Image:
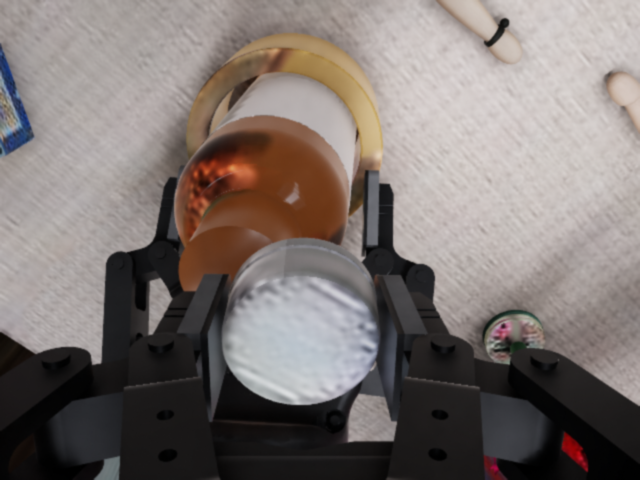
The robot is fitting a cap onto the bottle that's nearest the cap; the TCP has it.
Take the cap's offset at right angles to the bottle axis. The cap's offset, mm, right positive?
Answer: 20.5 mm
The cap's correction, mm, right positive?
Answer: -20.5 mm
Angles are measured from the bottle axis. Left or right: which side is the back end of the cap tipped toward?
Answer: Right
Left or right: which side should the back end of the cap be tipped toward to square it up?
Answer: Left
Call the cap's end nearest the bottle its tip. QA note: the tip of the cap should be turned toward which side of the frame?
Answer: Right
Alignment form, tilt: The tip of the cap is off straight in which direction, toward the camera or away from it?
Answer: The tip is off straight by 3° away from the camera.
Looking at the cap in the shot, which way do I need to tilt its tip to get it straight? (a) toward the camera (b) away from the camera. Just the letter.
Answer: a
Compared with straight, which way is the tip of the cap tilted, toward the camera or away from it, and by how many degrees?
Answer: Away from the camera, 3°
